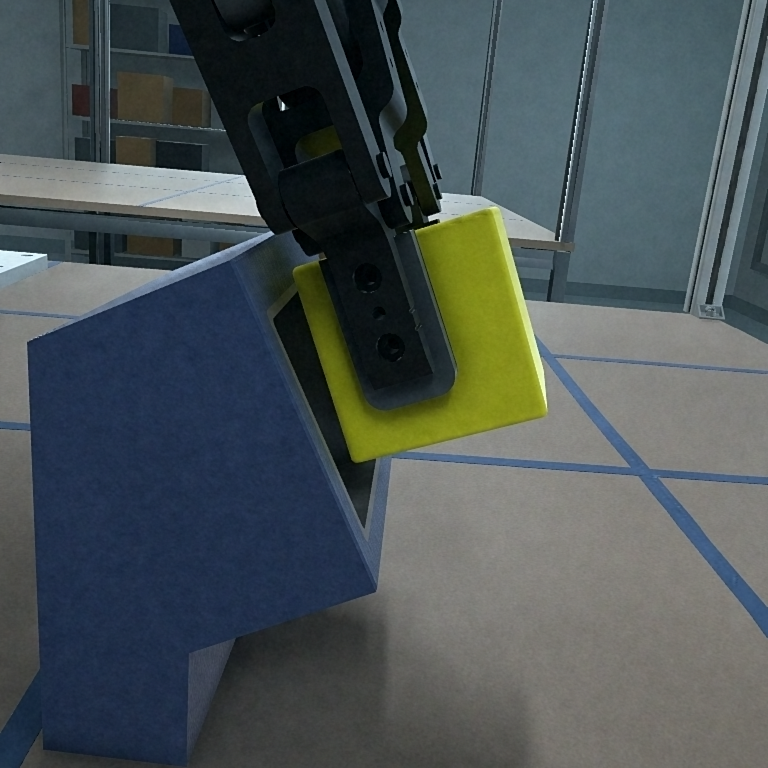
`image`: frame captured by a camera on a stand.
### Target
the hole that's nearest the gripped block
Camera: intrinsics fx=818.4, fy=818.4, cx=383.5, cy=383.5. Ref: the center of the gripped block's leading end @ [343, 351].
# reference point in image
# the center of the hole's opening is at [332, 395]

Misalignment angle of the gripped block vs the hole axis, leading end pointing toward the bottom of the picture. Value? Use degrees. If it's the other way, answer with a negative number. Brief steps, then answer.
Leading end at [343, 351]
30 mm back along its center line: [450, 321]
If it were straight, that would be at [447, 311]
The difference has a component of 9.9 px toward the bottom of the picture
At about 3.8 px/mm, that's 9.9 / 3.8 = 2.6 mm
Its back end leans asin(2.6 / 30) = 5° that way, so its leading end points toward the top of the picture
=> -5
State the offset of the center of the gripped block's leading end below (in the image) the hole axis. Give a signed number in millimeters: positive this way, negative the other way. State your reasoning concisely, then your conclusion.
Leading end at [343, 351], hole at [332, 395]
Gap along the axis ≈ 6.1 mm
Pushed straight in, it lands at [322, 359]
Its miss has a component of 37.2 px toward the top of the picture
Scale that way ≈ 3.72 px/mm
Offset = 37.2 / 3.72 = 10.0 mm
=> -10.0
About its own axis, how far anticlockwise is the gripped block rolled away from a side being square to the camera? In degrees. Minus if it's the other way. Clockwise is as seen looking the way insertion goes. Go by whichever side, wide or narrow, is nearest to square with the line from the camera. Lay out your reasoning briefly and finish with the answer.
Across its leading end, its midline runs from [315, 261] to [370, 437]
Square to the camera, that would run from [318, 261] to [368, 440]
So it's rolled about 7° anticlockwise
=> 7
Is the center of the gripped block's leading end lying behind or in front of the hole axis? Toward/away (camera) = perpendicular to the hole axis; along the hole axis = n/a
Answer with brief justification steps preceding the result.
Leading end at [343, 351], hole at [332, 395]
Gap along the axis ≈ 6.1 mm
Pushed straight in, it lands at [322, 359]
Its miss has a component of 3.1 px away from the viewer
Scale that way ≈ 0.78 px/mm
Offset = 3.1 / 0.78 = 4.0 mm
=> behind
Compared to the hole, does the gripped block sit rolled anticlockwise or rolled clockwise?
clockwise
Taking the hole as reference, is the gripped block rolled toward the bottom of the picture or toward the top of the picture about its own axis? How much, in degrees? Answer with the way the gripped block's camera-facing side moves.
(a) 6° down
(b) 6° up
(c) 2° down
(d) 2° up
b
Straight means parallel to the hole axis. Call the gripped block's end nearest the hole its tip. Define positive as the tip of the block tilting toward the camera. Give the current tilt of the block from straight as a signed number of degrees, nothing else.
-5
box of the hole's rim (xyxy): [272, 281, 377, 531]
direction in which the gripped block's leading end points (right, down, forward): [-0.94, 0.25, 0.22]
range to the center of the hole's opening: 21.9 cm
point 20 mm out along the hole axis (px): [402, 369]
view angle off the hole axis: 78°
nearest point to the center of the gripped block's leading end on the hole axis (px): [353, 387]
